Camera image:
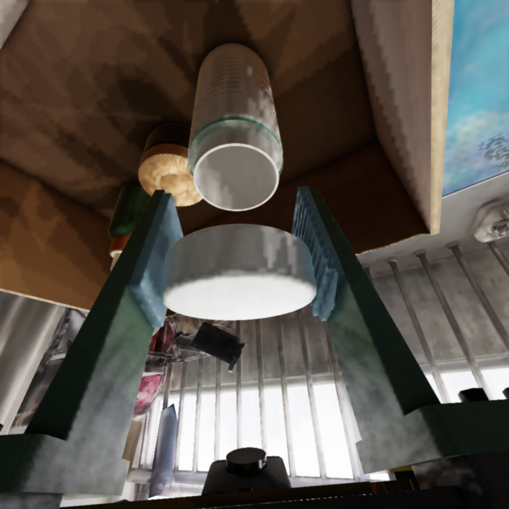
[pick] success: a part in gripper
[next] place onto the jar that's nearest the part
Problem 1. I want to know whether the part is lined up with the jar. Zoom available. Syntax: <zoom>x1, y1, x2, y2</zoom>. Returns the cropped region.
<zoom>80, 20, 390, 330</zoom>
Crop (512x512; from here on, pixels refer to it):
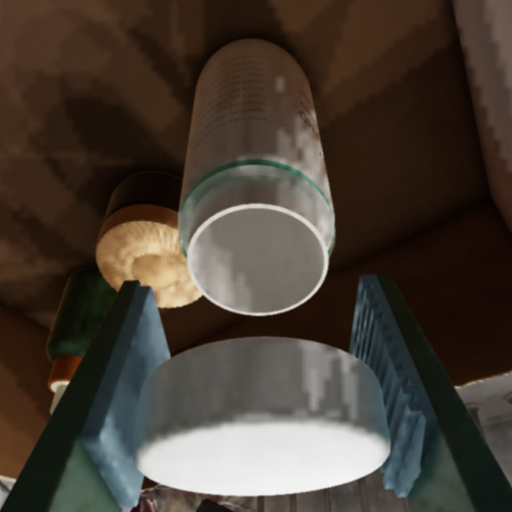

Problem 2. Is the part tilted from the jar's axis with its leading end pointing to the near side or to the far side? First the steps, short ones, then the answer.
If it were straight, the part would be seen about 60° from end-on
It's seen about 64° from end-on
Its rear end leans 64 - 60 = 4° to the far side, so its leading end points to the near side
Final answer: Near side

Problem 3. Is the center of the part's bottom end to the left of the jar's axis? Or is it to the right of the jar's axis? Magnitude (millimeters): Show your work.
Leading end at [262, 399], jar at [258, 267]
Gap along the axis ≈ 52.0 mm
Pushed straight on, it lands at [258, 243]
Its miss has a component of 0.7 px right
Scale that way ≈ 3.37 px/mm
Offset = 0.7 / 3.37 = 0.2 mm
Final answer: Right, 0.2 mm

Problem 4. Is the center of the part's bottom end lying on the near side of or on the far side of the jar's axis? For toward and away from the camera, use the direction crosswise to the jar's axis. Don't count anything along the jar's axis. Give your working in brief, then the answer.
Leading end at [262, 399], jar at [258, 267]
Gap along the axis ≈ 52.0 mm
Pushed straight on, it lands at [258, 243]
Its miss has a component of 24.4 px to the near side
Scale that way ≈ 2.72 px/mm
Offset = 24.4 / 2.72 = 9.0 mm
Final answer: Near side

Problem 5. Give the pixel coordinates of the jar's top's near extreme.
[257, 203]

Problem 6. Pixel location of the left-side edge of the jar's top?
[187, 268]

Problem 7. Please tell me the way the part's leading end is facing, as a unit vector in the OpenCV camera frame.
[-0.05, -0.89, 0.46]

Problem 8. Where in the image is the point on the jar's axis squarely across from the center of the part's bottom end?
[262, 418]

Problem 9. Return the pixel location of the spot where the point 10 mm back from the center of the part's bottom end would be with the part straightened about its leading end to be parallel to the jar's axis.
[263, 441]

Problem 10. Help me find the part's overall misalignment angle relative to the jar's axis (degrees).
5°
